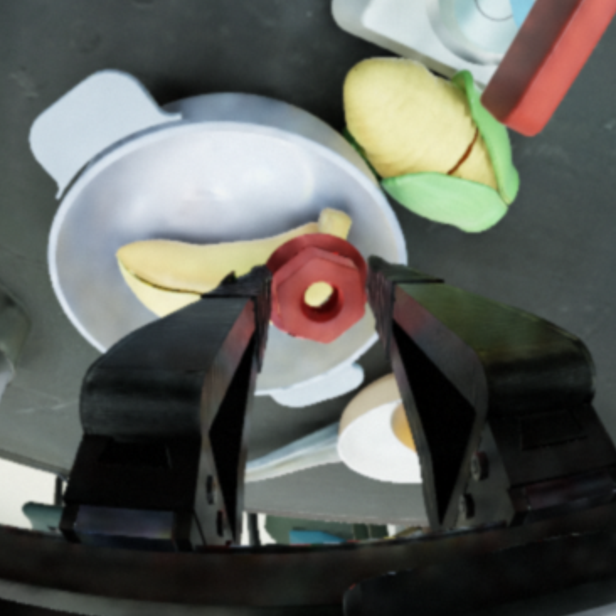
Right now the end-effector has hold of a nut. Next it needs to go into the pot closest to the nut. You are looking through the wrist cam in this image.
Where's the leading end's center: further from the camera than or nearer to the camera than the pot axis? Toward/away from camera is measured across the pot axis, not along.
nearer
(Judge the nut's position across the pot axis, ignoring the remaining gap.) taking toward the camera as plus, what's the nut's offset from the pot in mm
+7.7 mm
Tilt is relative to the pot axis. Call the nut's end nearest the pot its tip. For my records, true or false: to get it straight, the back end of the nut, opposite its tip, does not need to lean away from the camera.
False
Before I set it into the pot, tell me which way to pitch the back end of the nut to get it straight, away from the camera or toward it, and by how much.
Away from the camera by 23°
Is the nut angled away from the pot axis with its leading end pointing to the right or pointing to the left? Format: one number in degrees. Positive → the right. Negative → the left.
-4
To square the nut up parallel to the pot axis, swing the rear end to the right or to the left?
left
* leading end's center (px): (314, 286)
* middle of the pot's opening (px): (226, 290)
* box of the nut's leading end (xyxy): [258, 231, 368, 337]
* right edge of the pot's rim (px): (399, 286)
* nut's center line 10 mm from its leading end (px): (320, 298)
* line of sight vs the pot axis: 44°
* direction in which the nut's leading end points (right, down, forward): [-0.17, -0.24, 0.96]
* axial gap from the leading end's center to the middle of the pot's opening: 6.7 mm
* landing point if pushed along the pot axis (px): (312, 271)
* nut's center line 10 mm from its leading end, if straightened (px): (317, 309)
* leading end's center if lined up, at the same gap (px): (225, 305)
